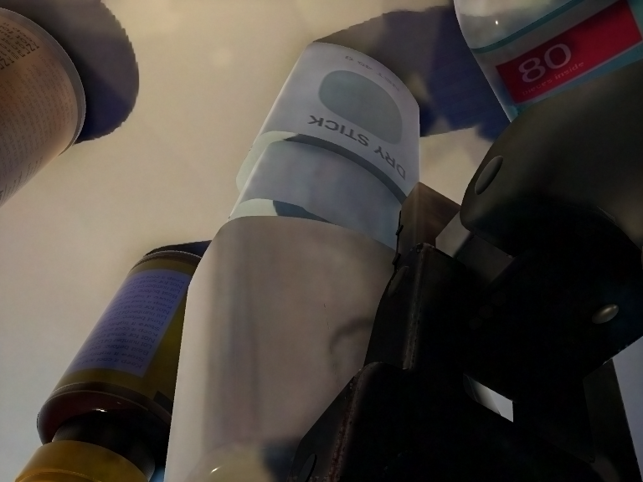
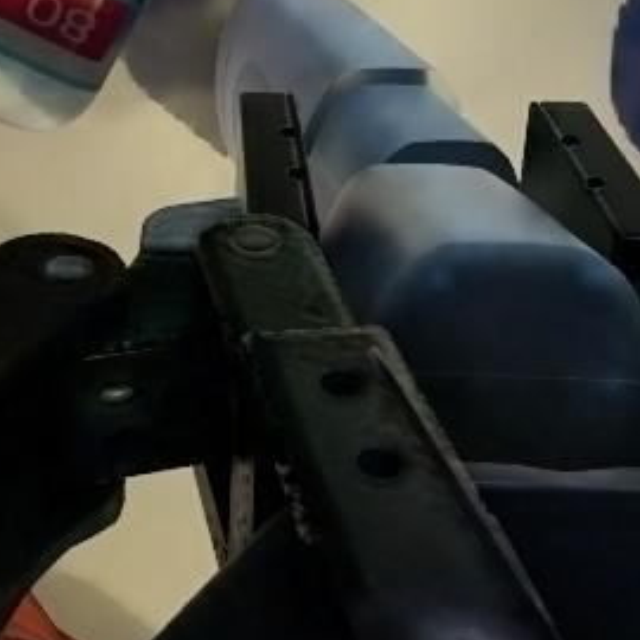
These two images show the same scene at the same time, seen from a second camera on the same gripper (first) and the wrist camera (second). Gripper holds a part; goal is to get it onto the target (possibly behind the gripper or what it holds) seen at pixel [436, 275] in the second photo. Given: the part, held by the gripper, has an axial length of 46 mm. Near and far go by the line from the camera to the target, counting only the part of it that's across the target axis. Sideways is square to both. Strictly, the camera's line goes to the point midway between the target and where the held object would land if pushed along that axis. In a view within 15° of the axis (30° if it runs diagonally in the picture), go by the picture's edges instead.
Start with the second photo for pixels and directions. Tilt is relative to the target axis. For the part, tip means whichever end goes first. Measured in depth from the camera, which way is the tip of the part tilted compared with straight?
Away from the camera
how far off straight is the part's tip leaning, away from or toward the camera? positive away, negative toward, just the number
+14°
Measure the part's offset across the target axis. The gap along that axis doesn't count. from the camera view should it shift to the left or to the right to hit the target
to the right
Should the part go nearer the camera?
No
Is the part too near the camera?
Yes
